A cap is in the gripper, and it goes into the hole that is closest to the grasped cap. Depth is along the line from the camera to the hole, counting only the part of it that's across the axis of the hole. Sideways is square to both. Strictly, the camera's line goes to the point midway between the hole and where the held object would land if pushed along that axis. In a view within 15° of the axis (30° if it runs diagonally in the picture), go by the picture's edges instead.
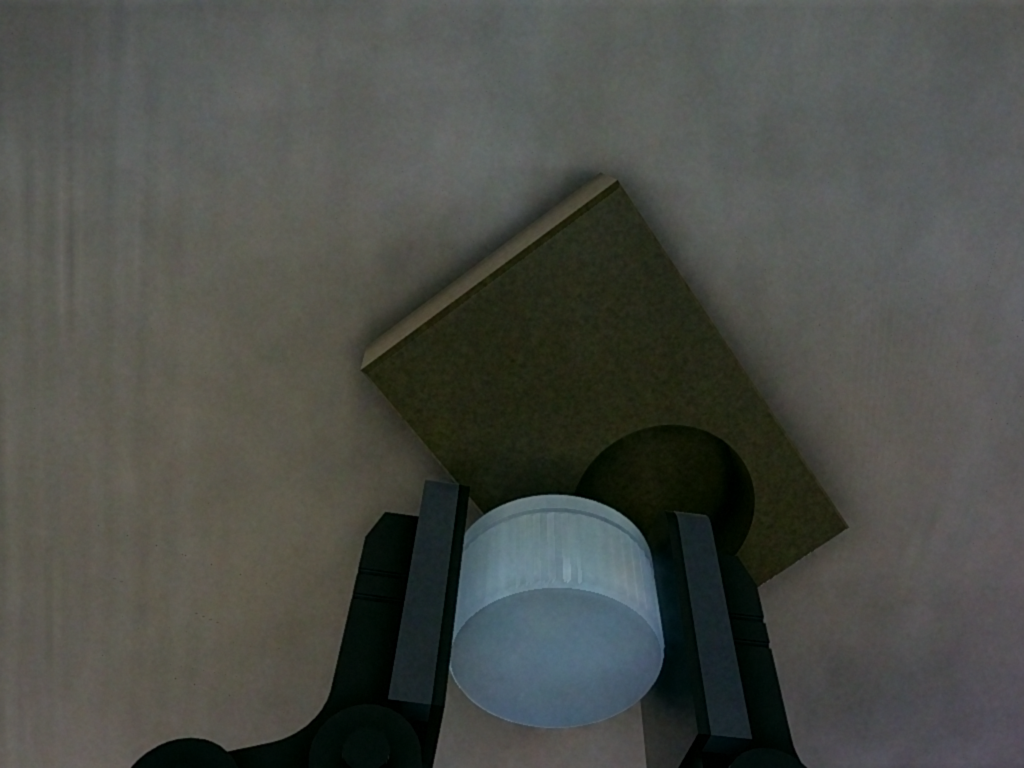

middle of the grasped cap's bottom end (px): (552, 569)
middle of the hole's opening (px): (663, 512)
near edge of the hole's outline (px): (633, 432)
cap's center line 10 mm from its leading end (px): (554, 619)
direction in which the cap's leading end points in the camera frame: [0.01, -0.55, 0.84]
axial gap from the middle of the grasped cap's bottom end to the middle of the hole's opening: 0.017 m
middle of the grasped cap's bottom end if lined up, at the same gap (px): (689, 559)
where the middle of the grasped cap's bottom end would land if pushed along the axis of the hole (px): (539, 520)
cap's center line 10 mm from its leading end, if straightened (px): (561, 605)

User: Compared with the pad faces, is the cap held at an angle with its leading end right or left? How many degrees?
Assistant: 0°

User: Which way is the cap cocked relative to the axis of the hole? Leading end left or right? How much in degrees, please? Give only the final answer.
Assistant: 11° right

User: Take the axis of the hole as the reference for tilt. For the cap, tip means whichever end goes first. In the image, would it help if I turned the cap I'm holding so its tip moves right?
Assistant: No

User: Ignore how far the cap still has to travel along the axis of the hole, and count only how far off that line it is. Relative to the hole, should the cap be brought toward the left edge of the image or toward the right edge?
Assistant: It should be brought toward the right edge.

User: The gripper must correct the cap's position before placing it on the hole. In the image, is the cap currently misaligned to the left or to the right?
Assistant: To the left

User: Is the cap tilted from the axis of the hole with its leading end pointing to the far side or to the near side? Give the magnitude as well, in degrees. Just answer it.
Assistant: 12° to the near side

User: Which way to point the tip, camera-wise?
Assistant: Away from the camera.
